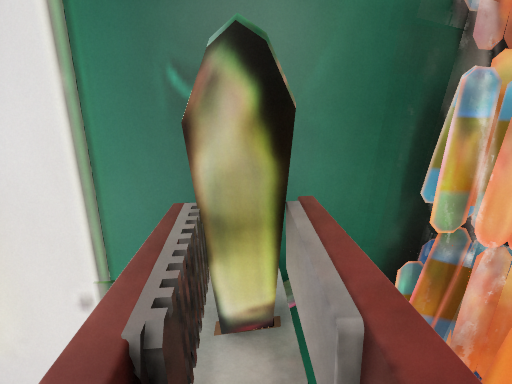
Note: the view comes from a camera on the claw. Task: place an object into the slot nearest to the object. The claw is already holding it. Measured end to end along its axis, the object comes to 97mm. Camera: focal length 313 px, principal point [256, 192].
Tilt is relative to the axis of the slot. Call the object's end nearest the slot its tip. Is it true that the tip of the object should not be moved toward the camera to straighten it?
No
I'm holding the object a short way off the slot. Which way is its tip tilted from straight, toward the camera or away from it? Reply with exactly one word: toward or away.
away
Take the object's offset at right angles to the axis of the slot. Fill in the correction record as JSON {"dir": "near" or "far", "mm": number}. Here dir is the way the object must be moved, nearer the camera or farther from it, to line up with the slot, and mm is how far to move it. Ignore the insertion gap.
{"dir": "far", "mm": 3.9}
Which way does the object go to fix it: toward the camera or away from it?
Away from the camera, 3.9 mm.
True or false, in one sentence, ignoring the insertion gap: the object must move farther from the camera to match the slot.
True, it must move farther from the camera.
